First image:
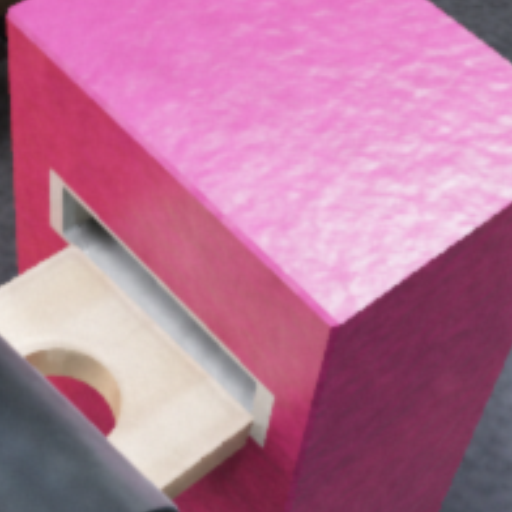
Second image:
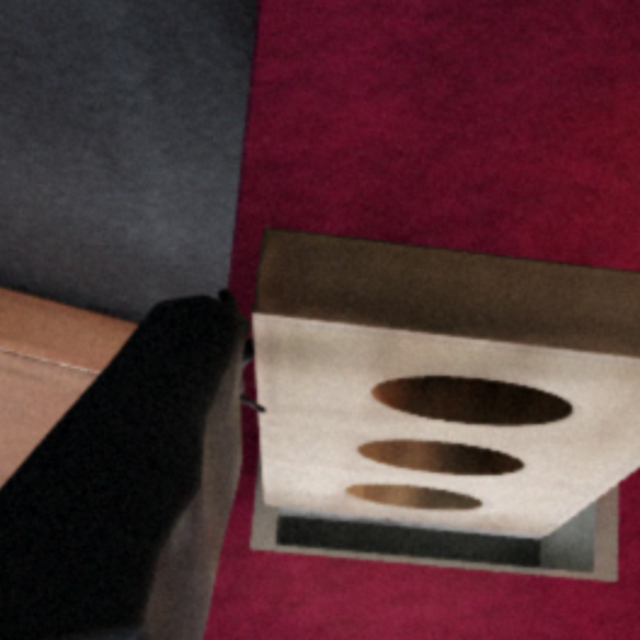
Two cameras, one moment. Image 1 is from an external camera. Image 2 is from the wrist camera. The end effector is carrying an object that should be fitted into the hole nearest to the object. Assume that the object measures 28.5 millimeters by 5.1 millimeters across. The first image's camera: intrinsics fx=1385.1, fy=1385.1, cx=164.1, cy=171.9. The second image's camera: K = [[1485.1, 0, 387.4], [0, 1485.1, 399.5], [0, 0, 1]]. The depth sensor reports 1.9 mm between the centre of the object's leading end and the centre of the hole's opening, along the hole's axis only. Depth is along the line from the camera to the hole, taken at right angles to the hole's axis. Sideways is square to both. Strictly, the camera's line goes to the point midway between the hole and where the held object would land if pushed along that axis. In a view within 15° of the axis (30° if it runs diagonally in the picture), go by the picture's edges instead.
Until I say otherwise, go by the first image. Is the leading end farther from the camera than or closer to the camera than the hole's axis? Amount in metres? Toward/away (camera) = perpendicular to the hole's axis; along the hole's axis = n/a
0.0004 m closer
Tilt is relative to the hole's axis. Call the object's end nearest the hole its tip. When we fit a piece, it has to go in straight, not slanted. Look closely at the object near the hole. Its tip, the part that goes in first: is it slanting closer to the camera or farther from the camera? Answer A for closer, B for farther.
B
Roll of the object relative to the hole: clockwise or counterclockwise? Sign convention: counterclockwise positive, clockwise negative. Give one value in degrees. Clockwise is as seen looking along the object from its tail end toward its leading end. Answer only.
-1.7
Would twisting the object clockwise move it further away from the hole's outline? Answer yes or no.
Yes
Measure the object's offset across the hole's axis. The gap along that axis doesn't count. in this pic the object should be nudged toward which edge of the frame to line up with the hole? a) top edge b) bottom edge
a
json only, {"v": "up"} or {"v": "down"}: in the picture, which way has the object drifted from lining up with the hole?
{"v": "down"}
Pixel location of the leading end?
(158, 340)
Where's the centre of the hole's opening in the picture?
(152, 303)
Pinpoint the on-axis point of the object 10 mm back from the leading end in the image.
(87, 387)
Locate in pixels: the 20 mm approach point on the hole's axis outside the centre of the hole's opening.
(1, 401)
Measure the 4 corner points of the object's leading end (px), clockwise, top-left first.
(76, 241), (255, 418), (246, 444), (72, 270)
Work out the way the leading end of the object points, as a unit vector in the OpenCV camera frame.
[0.73, -0.43, 0.53]
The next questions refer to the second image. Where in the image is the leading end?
(408, 495)
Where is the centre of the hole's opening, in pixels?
(438, 515)
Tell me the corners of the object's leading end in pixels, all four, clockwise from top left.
(270, 454), (550, 487), (546, 536), (263, 504)
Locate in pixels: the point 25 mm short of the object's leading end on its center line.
(433, 448)
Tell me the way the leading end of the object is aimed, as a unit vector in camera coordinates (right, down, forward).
[-0.07, 0.22, 0.97]
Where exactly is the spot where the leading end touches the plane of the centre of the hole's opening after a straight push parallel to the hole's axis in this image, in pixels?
(405, 500)
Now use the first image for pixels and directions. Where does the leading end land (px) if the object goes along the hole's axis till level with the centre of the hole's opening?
(172, 331)
